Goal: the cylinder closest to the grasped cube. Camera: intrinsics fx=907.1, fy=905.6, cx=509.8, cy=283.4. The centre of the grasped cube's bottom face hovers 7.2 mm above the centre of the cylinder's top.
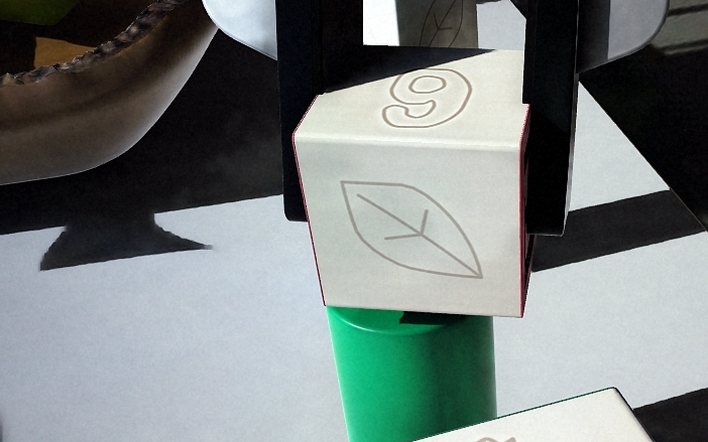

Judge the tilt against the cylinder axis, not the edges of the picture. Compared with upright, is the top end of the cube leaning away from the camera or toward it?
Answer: toward
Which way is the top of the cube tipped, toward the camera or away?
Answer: toward
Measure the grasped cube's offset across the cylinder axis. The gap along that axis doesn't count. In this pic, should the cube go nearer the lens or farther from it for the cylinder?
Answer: Farther
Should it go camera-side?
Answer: No.
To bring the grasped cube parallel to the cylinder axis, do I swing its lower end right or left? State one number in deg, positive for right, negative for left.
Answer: -0.3
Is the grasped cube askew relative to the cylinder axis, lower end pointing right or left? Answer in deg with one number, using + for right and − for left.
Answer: +0.3
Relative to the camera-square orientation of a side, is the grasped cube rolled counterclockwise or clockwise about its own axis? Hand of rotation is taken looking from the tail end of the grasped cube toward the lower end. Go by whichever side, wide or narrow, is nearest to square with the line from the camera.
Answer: Clockwise
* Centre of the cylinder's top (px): [408, 280]
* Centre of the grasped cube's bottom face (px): [440, 256]
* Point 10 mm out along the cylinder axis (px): [403, 230]
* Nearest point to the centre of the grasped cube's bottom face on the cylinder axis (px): [404, 244]
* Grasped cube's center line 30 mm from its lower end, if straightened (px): [427, 80]
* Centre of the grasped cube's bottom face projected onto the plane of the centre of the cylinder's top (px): [442, 292]
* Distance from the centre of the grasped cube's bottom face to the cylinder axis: 7.2 mm
